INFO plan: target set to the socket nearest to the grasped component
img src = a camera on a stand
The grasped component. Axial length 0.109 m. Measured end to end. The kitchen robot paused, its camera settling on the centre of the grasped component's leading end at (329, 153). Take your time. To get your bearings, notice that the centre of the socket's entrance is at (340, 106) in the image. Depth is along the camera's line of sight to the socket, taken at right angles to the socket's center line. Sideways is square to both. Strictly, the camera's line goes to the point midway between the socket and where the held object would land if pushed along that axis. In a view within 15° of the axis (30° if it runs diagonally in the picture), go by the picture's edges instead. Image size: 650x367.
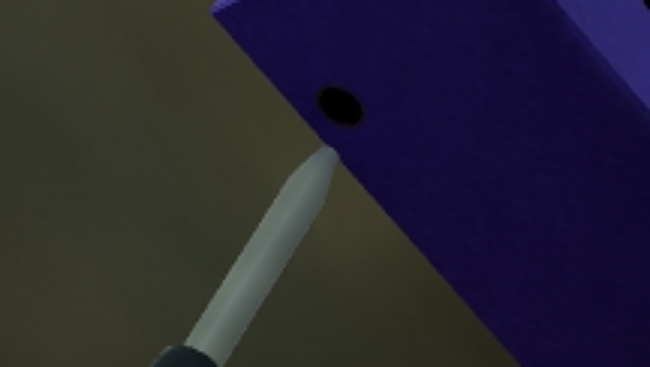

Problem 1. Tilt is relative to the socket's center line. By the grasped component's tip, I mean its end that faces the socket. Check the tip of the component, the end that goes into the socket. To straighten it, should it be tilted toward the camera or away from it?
Away from it
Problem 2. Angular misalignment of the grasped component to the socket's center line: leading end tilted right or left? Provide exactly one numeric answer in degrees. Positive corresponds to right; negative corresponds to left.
-1
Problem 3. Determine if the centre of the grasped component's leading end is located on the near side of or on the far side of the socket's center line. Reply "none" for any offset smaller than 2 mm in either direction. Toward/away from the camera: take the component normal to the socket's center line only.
Near side
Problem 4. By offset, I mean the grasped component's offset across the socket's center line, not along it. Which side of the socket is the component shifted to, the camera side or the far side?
The camera side, 3.4 mm.
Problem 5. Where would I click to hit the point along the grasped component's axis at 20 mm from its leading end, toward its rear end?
(253, 275)
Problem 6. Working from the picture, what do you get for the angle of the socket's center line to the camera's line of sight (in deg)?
49
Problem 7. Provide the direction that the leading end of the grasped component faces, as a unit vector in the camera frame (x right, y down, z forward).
[0.45, -0.63, 0.63]
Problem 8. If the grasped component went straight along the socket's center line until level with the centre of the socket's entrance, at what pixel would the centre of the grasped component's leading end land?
(365, 99)
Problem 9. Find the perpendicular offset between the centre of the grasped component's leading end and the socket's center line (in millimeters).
3.9
